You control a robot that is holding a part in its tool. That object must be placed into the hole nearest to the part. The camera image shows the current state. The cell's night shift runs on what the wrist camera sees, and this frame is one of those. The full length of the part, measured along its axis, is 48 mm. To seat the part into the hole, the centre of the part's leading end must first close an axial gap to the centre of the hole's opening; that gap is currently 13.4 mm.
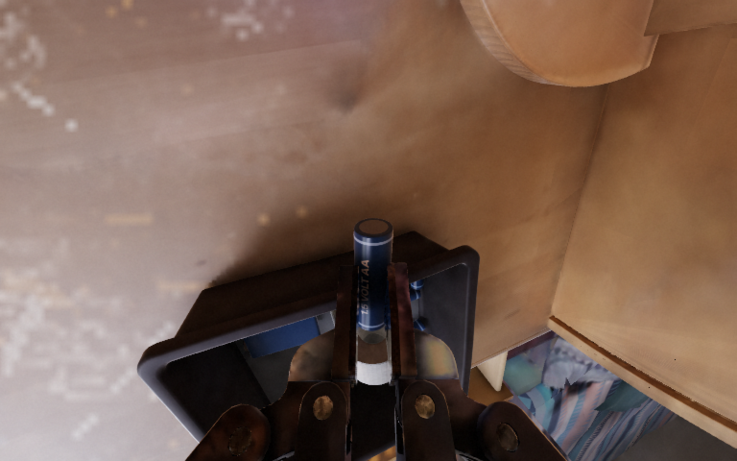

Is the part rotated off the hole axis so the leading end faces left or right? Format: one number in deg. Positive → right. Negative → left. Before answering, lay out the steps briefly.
Leading end at [370, 319]
30 mm back along its center line: [371, 265]
If it were straight, that would be at [366, 279]
The difference has a component of 6.0 px right
At about 2.63 px/mm, that's 6.0 / 2.63 = 2.3 mm
Its back end leans asin(2.3 / 30) = 4° that way, so its leading end points left
So: -4

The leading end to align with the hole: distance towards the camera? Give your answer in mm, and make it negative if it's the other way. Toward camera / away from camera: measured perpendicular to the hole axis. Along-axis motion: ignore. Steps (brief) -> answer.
Leading end at [370, 319], hole at [372, 327]
Gap along the axis ≈ 13.4 mm
Pushed straight in, it lands at [372, 333]
Its miss has a component of 5.7 px towards the camera
Scale that way ≈ 1.98 px/mm
Offset = 5.7 / 1.98 = 2.9 mm
So: -2.9

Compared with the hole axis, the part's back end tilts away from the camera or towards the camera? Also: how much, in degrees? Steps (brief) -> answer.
Leading end at [370, 319]
30 mm back along its center line: [371, 265]
If it were straight, that would be at [366, 279]
The difference has a component of 14.7 px away from the camera
At about 2.11 px/mm, that's 14.7 / 2.11 = 7.0 mm
Its back end leans asin(7.0 / 30) = 13° that way, so its leading end points towards the camera
So: away, 13 degrees
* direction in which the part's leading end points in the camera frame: [-0.01, 0.87, 0.50]
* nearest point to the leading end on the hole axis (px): [371, 313]
